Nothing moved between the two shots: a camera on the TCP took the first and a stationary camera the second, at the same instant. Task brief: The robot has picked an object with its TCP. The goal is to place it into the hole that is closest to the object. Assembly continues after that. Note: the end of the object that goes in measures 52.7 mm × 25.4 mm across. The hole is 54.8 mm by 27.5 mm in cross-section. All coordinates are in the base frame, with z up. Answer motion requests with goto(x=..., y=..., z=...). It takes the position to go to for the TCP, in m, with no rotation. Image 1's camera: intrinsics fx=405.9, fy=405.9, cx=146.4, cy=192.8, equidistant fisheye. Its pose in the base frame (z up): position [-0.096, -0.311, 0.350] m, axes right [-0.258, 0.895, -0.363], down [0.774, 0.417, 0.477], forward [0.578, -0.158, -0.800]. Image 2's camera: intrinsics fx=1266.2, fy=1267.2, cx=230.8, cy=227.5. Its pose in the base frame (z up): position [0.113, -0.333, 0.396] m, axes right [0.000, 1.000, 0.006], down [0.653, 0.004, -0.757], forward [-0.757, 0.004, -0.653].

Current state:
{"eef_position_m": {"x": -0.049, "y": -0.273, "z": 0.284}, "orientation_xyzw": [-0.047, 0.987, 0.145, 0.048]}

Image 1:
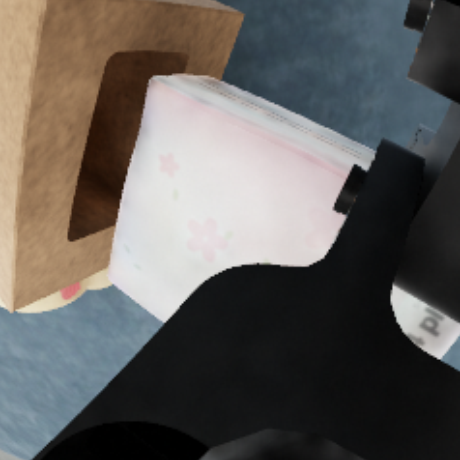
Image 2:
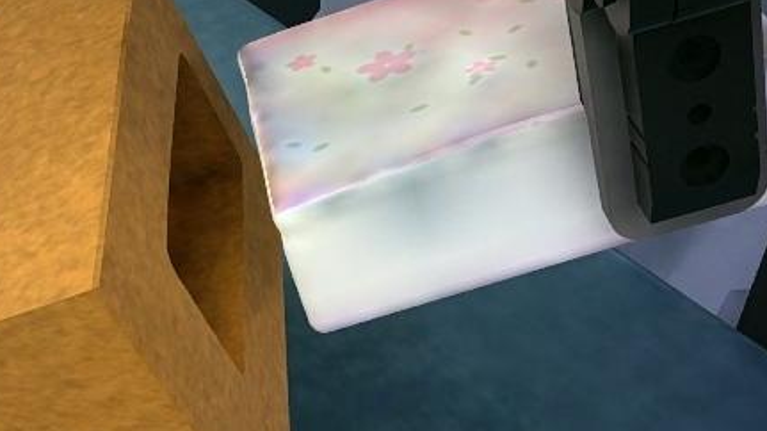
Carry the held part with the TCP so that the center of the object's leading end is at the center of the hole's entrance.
goto(x=-0.049, y=-0.282, z=0.279)
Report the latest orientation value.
[-0.047, 0.987, 0.145, 0.048]
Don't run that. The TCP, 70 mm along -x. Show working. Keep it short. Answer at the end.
Now at {"x": -0.049, "y": -0.273, "z": 0.284}
Move by {"x": -0.070, "y": 0.000, "z": 0.000}
x: -0.049 - 0.070 = -0.119
y: -0.273 + 0.000 = -0.273
z: 0.284 + 0.000 = 0.284
So: goto(x=-0.119, y=-0.273, z=0.284)
